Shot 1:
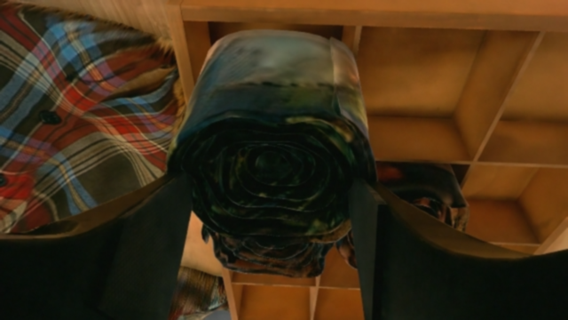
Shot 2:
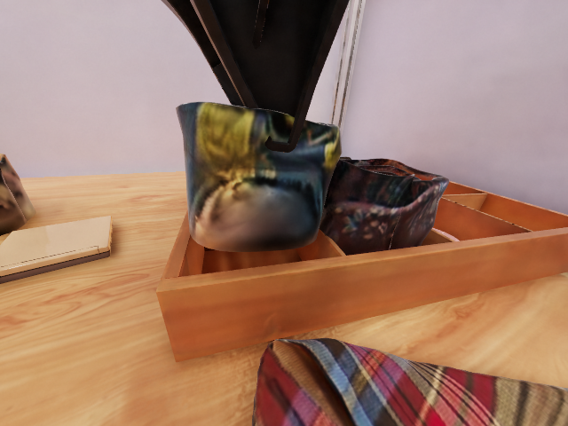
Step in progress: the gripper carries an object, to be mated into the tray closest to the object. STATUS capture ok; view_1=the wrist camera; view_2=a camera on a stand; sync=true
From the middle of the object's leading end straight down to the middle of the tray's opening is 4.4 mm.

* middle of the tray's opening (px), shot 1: (270, 97)
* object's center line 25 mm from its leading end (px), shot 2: (257, 181)
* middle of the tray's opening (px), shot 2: (257, 226)
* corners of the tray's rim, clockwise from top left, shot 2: (198, 205), (296, 201), (343, 257), (177, 278)
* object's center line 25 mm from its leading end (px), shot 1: (278, 132)
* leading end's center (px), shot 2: (254, 217)
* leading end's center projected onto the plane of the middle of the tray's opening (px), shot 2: (254, 222)
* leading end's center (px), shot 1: (280, 100)
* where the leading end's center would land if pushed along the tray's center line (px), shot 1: (281, 96)
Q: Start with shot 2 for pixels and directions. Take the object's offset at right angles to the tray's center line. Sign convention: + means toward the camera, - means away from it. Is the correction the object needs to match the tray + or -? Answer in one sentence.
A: The correction is +.
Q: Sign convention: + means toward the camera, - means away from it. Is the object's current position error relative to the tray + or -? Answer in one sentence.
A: The error is -.
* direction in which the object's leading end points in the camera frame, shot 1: [0.04, -0.73, 0.69]
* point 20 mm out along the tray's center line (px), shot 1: (267, 119)
